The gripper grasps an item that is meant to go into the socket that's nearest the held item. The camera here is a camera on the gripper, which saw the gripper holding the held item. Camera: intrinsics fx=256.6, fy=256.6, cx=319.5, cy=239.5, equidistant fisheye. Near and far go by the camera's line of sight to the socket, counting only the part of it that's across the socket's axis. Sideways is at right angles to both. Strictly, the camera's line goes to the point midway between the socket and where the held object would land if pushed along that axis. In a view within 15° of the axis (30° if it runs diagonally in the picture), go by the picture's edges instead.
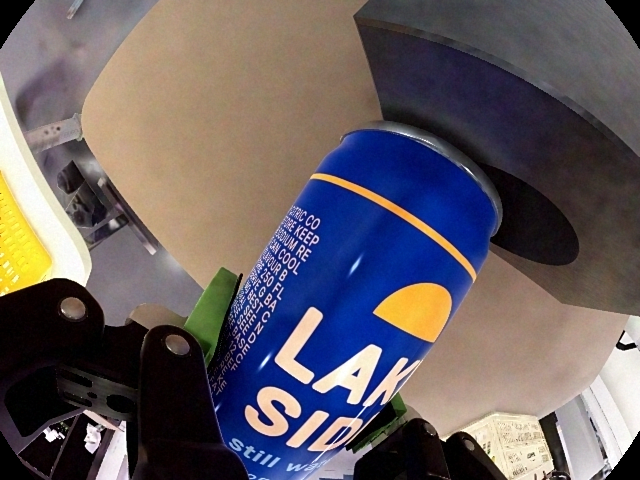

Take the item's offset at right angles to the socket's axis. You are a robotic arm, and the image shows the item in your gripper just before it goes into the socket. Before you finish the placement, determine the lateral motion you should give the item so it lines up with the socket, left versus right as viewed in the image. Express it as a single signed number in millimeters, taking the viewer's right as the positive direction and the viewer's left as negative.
+25.3 mm
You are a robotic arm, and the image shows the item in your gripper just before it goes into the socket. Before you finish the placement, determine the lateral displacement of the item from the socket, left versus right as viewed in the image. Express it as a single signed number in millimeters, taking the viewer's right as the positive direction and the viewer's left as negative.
-25.3 mm
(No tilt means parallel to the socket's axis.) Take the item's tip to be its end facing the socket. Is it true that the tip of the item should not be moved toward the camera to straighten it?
No
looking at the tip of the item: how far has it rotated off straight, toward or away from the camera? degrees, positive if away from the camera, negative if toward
+3°
